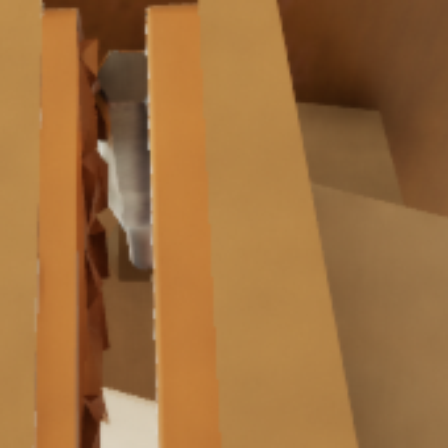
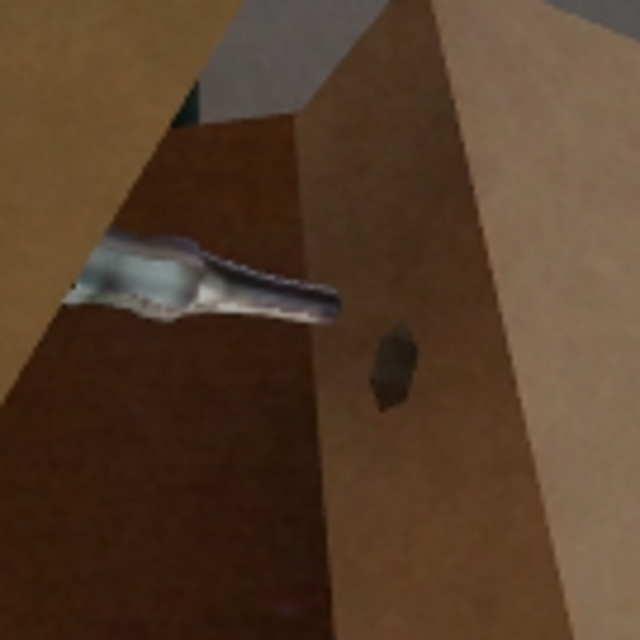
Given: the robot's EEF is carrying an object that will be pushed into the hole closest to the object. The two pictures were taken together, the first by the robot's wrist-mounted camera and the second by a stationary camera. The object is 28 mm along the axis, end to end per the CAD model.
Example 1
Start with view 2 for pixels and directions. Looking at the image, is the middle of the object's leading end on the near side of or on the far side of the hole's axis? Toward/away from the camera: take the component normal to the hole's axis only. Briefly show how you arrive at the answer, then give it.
View 2: leading end at [334, 308], hole at [393, 366]
View 1: leading end at [145, 257], hole at [137, 250]
Let g be the gap along the axis, d the offset away from view 2's camera, and s the offset downward in view 2
s ≈ -2.5 mm
In view 2 it looks 4.3 mm out along the axis: 0.85 g + 0.52 d + 0.01 s = 4.3
In view 1 it looks 0.6 mm across the axis (right is positive): 0.75 d - 0.66 s = 0.6
Solving: g = 5.9 mm, d = -1.4 mm
Answer: Near side
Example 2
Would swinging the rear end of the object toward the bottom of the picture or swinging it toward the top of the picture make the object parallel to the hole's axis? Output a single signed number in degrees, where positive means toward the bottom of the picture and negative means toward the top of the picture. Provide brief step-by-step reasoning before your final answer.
Leading end at [334, 308]
10 mm back along its center line: [186, 281]
If it were straight, that would be at [185, 272]
The difference has a component of 8.3 px toward the bottom of the picture
At about 18.68 px/mm, that's 8.3 / 18.68 = 0.4 mm
Its rear end leans asin(0.4 / 10) = 2° that way, so its leading end points toward the top of the picture
Answer: -2
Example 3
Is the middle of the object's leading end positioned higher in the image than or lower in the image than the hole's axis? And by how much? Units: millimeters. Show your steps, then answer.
Leading end at [334, 308], hole at [393, 366]
Gap along the axis ≈ 6.0 mm
Pushed straight in, it lands at [414, 327]
Its miss has a component of 43.0 px toward the top of the picture
Scale that way ≈ 16.89 px/mm
Offset = 43.0 / 16.89 = 2.5 mm
Answer: Higher, 2.5 mm
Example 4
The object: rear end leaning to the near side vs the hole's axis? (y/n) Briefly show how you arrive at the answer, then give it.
Leading end at [334, 308]
10 mm back along its center line: [186, 281]
If it were straight, that would be at [185, 272]
The difference has a component of 2.8 px to the near side
At about 6.49 px/mm, that's 2.8 / 6.49 = 0.4 mm
Its rear end leans asin(0.4 / 10) = 2° that way, so its leading end points to the far side
Answer: Yes
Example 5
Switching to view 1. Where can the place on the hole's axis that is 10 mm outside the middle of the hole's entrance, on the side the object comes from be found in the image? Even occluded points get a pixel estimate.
[140, 198]
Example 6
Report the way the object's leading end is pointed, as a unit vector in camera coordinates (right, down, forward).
[0.09, 0.59, 0.80]
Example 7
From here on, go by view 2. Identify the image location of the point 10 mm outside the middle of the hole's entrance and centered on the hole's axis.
[254, 336]
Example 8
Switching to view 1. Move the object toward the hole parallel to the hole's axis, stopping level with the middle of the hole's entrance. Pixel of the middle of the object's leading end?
[143, 286]
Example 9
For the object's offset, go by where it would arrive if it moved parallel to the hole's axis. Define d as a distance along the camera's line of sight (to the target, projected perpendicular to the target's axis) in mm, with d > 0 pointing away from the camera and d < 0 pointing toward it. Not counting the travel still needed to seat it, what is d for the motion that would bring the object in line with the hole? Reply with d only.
2.9
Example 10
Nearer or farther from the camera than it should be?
nearer
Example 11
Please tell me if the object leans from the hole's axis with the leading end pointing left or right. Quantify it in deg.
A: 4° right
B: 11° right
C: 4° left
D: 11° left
A
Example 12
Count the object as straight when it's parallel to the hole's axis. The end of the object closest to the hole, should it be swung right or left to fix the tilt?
It should be swung left.
